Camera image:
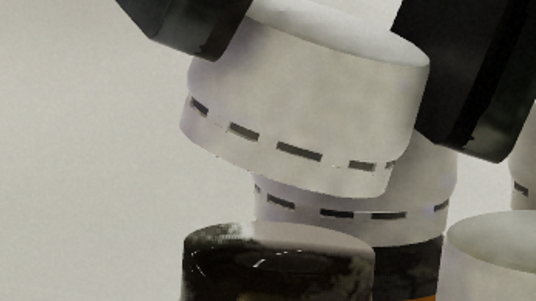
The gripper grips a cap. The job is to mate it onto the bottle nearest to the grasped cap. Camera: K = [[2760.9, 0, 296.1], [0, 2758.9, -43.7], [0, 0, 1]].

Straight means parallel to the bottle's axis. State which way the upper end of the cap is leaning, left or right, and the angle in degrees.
Right, 14.1 degrees

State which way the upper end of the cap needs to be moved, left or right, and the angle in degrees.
Left, 14.1 degrees

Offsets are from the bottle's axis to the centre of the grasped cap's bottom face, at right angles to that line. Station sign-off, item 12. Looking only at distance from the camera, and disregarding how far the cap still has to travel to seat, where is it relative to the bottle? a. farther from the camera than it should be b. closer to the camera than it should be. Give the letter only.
a
